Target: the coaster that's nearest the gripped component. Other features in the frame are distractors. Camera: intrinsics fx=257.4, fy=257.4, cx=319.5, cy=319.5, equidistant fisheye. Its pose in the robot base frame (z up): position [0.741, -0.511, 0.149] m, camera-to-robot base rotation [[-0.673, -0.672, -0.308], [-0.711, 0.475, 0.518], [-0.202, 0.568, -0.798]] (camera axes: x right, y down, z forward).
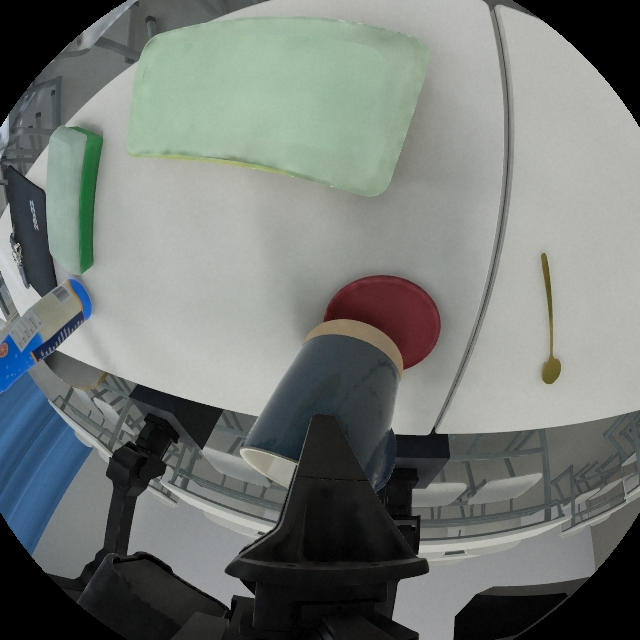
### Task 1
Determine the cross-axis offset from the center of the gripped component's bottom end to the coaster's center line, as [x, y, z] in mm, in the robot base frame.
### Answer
[1.4, -27.0, 0.0]
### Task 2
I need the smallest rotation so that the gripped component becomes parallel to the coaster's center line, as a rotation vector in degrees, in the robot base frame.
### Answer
[10, -3, 0]
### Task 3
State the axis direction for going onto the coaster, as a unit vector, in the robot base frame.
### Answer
[0.00, 0.00, -1.00]
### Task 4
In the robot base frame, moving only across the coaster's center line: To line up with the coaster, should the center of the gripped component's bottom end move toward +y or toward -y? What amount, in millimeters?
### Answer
-y, 27.0 mm
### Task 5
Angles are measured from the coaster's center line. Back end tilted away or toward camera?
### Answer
away
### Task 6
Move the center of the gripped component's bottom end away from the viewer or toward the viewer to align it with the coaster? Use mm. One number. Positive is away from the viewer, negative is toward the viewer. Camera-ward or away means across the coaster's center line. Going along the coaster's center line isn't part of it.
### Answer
-18.7
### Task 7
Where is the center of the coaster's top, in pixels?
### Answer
(381, 332)
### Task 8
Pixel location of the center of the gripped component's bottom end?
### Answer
(354, 356)
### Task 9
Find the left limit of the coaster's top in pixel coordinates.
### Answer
(322, 327)
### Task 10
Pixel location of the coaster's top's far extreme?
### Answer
(376, 373)
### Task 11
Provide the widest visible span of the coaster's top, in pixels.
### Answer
118 px
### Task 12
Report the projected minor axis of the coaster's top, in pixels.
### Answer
96 px
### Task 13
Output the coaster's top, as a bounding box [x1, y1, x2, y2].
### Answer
[323, 277, 441, 373]
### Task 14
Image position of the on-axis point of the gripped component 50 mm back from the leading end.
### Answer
(332, 409)
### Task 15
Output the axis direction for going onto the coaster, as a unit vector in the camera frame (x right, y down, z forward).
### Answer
[0.20, -0.57, 0.80]
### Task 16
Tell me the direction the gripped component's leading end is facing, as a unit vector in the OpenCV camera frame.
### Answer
[0.36, -0.60, 0.71]
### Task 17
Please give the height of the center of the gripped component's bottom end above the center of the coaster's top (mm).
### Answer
9.3 mm
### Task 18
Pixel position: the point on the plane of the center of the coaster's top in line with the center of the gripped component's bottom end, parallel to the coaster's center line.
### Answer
(355, 348)
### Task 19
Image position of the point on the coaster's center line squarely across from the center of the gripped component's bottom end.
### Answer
(381, 340)
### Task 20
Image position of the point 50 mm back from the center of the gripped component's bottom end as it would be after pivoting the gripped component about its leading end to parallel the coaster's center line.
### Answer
(345, 409)
